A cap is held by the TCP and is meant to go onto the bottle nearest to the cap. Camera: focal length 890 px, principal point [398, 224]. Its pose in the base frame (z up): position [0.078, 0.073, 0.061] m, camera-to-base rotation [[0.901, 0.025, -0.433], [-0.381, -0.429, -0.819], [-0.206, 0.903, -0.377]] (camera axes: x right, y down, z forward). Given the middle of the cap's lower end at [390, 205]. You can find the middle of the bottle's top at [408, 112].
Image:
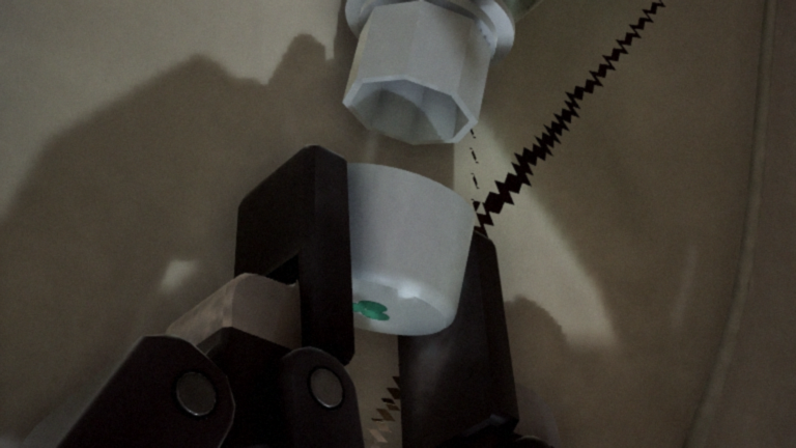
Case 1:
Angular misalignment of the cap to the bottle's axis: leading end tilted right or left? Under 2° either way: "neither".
neither
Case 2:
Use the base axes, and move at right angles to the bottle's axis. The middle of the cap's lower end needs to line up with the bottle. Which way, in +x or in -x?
+x
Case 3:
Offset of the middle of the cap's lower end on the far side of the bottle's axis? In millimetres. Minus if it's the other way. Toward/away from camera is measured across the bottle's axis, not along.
2
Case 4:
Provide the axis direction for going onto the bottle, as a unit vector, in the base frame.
[0.00, 0.00, -1.00]
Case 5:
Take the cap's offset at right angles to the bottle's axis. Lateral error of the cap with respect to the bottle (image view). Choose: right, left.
Right
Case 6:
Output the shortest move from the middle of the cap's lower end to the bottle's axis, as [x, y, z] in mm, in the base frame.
[0.7, 2.5, 0.0]
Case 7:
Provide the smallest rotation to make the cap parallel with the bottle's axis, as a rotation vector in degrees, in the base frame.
[0, 0, 0]
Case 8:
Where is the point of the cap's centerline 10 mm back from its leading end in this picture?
[377, 257]
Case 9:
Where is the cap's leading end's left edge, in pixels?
[306, 184]
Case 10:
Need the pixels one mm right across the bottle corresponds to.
5.6
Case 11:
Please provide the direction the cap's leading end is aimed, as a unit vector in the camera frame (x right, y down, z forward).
[0.21, -0.90, 0.38]
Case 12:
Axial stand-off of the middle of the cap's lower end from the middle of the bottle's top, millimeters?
17 mm
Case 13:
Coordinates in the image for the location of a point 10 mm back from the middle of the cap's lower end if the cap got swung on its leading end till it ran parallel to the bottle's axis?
[378, 257]
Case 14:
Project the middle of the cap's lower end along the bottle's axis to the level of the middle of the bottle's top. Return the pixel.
[410, 119]
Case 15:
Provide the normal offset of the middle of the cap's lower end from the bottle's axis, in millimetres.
3
